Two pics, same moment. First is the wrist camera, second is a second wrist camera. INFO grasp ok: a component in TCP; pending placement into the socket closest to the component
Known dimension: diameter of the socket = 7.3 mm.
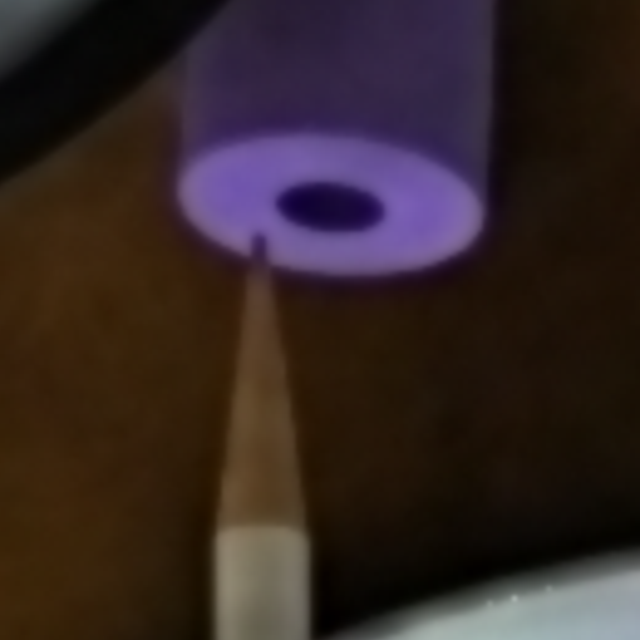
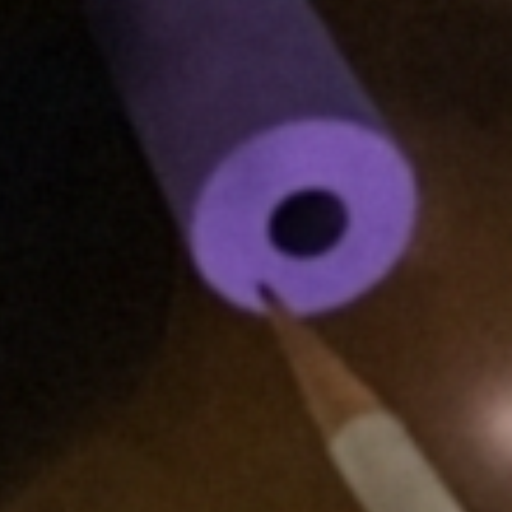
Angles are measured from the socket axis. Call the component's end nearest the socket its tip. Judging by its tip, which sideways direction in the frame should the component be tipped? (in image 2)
Right
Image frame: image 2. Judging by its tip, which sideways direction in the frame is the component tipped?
Left
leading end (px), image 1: (259, 236)
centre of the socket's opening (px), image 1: (330, 208)
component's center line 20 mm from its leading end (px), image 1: (261, 525)
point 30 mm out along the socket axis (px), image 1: (299, 626)
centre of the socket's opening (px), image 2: (308, 224)
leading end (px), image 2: (261, 285)
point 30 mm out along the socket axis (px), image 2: (436, 462)
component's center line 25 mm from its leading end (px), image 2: (389, 476)
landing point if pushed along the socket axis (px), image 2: (245, 252)
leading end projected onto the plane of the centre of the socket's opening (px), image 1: (264, 174)
